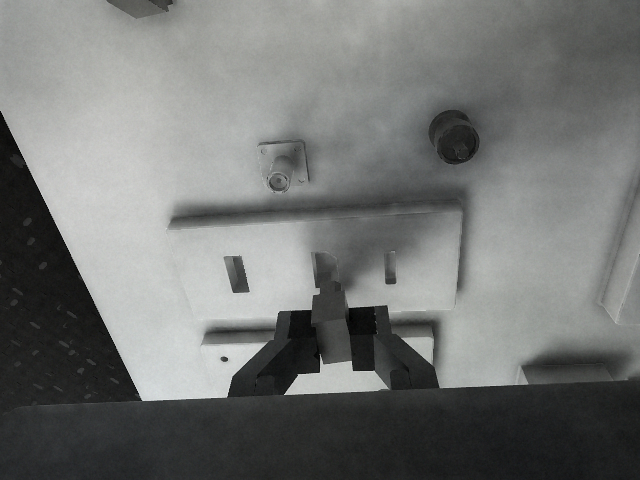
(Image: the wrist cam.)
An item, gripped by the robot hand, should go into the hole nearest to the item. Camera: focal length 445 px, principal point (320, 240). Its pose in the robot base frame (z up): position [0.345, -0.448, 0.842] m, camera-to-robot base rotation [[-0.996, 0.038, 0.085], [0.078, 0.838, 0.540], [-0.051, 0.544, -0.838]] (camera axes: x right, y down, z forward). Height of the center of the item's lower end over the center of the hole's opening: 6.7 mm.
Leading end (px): (334, 297)
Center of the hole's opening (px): (325, 270)
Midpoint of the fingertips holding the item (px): (334, 318)
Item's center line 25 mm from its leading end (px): (333, 340)
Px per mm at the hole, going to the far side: 1.9
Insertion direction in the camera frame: [0.05, -0.54, 0.84]
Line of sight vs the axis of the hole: 37°
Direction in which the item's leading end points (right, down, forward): [0.03, -0.53, 0.85]
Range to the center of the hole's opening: 18.5 cm
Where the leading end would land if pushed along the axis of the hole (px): (334, 286)
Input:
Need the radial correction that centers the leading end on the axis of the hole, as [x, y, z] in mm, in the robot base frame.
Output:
[3.3, -8.8, 0.0]
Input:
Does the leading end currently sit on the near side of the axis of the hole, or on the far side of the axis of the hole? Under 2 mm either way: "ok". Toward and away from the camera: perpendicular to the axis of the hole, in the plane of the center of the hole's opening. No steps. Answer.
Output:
Far side
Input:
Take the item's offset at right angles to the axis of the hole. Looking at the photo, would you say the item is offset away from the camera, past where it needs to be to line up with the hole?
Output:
Yes
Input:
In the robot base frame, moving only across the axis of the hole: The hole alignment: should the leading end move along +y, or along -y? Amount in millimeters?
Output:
-y, 8.8 mm
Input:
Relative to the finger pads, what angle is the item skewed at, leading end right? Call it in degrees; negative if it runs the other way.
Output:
0
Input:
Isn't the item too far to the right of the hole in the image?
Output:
Yes
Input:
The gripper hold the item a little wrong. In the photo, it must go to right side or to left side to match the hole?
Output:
Left side
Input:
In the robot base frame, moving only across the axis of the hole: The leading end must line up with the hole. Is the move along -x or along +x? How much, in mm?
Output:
+x, 3.3 mm
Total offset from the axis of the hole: 9.4 mm
